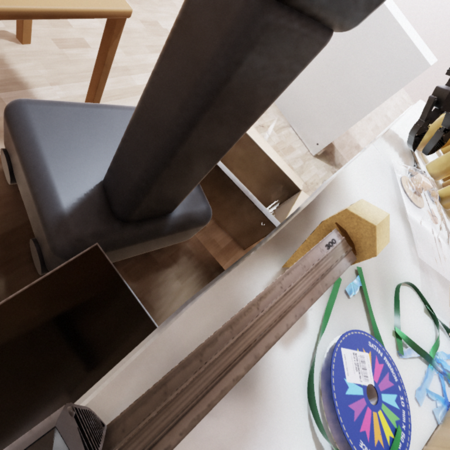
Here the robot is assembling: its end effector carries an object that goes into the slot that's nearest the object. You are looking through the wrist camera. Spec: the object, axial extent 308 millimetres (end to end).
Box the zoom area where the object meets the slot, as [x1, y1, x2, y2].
[270, 200, 400, 330]
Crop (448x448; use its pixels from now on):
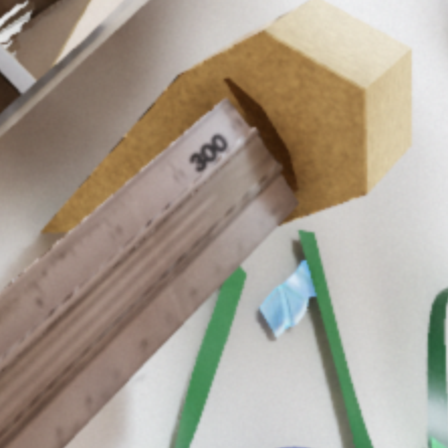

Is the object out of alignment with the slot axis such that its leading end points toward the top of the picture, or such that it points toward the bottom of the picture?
Up

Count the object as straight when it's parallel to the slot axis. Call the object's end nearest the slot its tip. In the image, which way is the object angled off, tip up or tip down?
Tip up

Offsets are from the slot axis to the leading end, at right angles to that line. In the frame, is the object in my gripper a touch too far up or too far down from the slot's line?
down

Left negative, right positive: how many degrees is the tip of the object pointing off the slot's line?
5°
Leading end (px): [265, 149]
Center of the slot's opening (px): [267, 132]
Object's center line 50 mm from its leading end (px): [149, 259]
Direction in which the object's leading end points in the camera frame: [0.73, -0.46, 0.51]
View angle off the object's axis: 43°
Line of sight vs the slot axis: 29°
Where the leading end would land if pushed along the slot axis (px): [272, 143]
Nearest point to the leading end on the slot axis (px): [259, 138]
